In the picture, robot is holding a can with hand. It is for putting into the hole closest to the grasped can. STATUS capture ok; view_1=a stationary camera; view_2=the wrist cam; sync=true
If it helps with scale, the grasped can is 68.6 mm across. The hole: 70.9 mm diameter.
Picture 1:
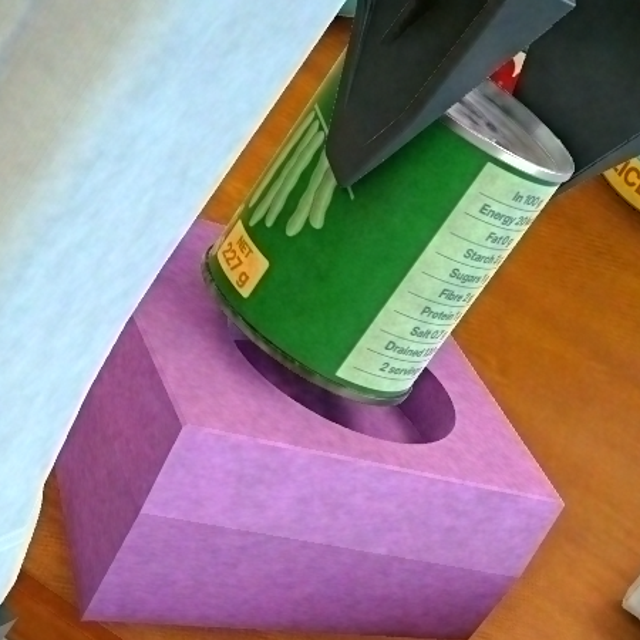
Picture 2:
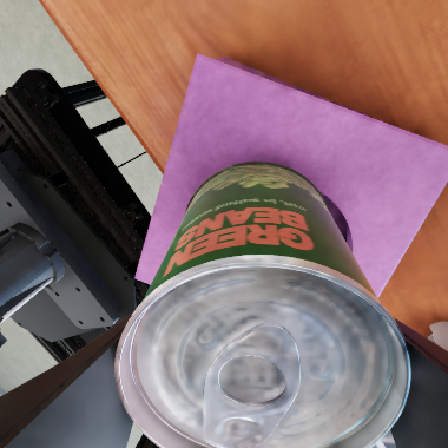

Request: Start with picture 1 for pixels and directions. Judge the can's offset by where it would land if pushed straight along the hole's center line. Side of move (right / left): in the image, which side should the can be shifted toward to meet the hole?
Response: Right
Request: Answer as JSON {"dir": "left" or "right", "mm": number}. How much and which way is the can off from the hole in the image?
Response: {"dir": "left", "mm": 15}
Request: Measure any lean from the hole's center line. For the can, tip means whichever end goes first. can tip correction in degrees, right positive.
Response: 7
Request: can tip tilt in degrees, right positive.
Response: -7
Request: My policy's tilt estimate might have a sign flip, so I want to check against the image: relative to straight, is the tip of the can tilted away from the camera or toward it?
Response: The tip is tilted toward the camera.
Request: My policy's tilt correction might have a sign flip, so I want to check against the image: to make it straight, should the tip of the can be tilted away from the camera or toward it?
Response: The tip should be tilted away from the camera.
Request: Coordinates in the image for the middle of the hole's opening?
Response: [343, 366]
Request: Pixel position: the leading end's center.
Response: [305, 325]
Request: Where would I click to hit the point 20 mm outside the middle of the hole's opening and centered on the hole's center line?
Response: [374, 307]
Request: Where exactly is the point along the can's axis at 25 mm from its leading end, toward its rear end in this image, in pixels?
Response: [355, 255]
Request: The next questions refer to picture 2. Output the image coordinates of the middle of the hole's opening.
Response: [277, 249]
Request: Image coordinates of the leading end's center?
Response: [256, 232]
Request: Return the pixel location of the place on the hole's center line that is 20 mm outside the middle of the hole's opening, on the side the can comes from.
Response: [275, 270]
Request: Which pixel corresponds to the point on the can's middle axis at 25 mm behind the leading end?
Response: [257, 261]
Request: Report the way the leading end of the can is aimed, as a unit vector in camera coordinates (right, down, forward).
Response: [0.04, -0.35, 0.94]
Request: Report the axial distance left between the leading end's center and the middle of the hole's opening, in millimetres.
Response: 6
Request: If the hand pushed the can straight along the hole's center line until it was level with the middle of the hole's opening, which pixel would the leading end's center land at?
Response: [258, 227]
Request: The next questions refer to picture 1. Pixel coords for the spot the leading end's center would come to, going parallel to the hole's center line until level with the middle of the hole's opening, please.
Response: [296, 342]
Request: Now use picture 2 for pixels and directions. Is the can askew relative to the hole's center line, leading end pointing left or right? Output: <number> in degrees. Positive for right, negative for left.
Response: -7
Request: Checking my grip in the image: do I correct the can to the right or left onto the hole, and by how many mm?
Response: Right, 11 mm
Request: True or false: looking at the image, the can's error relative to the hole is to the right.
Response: False
